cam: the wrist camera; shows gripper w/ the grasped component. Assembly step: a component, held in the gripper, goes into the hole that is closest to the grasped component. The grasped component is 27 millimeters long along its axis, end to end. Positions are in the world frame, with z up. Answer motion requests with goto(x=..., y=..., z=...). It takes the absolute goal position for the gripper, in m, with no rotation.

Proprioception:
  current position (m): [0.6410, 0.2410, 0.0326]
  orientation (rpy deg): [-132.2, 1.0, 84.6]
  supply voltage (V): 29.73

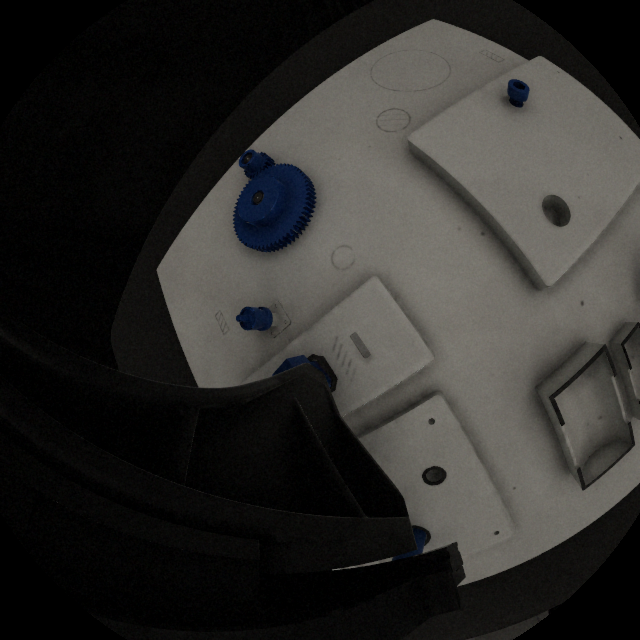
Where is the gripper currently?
[0.6410, 0.2410, 0.0326]

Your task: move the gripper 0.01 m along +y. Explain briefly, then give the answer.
Now at [0.6410, 0.2410, 0.0326]
Move by [0.0000, 0.0100, 0.0000]
x: 0.6410 + 0.0000 = 0.6410
y: 0.2410 + 0.0100 = 0.2510
z: 0.0326 + 0.0000 = 0.0326
Answer: goto(x=0.6410, y=0.2510, z=0.0326)

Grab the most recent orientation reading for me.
[-132.2, 1.0, 84.6]
